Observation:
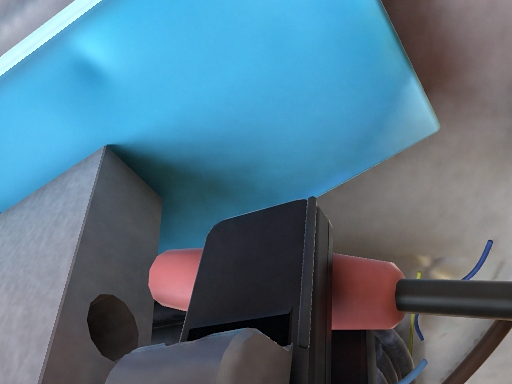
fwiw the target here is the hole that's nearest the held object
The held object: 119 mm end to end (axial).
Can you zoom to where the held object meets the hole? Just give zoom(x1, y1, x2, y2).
zoom(60, 190, 250, 380)
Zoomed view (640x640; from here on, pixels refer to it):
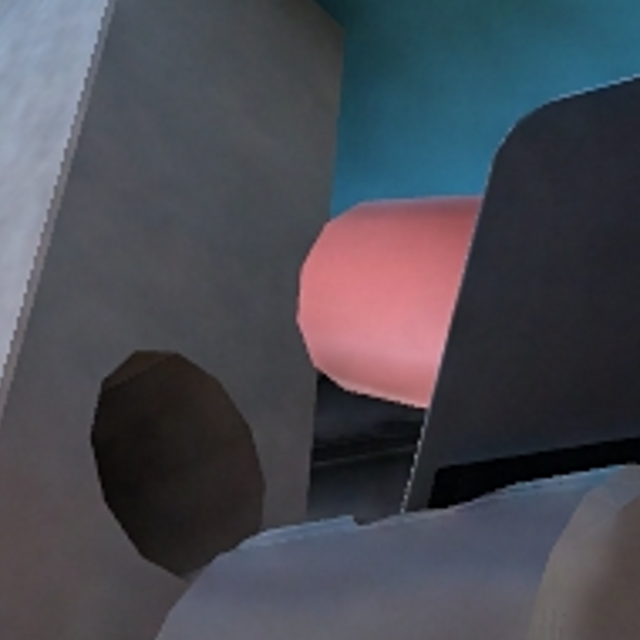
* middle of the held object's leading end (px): (350, 294)
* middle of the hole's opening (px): (183, 462)
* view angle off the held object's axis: 43 degrees
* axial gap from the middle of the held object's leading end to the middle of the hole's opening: 13 mm
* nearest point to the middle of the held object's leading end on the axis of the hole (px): (347, 378)
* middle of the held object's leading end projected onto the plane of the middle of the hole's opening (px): (193, 377)
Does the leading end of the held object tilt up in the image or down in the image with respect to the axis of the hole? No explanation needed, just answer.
up
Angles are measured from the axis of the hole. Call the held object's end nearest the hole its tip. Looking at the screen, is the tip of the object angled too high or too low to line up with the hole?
Too high
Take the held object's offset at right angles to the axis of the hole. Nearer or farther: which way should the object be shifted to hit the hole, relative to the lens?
Nearer
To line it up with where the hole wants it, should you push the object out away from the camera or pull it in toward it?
Pull in
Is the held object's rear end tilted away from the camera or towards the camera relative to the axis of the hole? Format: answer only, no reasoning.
towards
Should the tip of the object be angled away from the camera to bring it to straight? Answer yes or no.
no
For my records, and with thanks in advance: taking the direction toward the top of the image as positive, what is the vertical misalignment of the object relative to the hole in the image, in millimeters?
+5 mm
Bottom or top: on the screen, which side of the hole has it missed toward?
top
